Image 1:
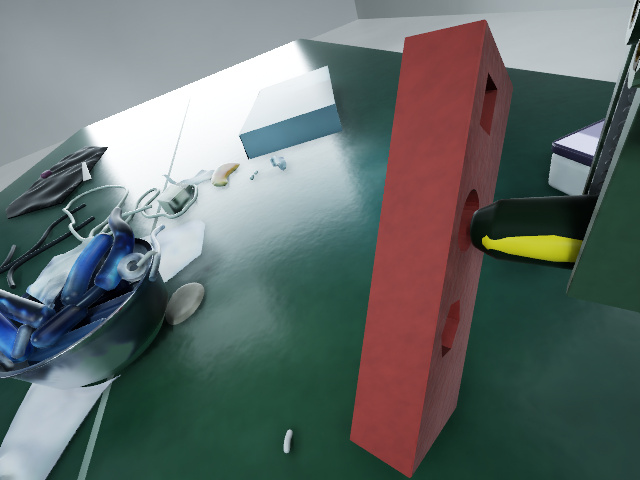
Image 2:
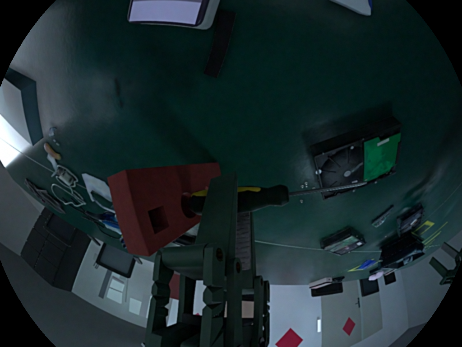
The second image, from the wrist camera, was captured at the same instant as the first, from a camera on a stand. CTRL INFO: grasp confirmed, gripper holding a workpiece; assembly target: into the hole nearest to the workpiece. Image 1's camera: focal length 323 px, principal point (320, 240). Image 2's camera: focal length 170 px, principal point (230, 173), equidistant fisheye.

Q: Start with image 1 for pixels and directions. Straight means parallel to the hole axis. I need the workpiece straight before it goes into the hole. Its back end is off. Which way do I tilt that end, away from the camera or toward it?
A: Away from the camera.

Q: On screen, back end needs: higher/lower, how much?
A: Lower, 6°

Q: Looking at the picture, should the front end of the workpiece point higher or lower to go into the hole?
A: higher

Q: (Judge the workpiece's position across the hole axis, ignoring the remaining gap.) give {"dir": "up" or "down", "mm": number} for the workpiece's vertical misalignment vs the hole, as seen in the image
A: {"dir": "down", "mm": 2.5}
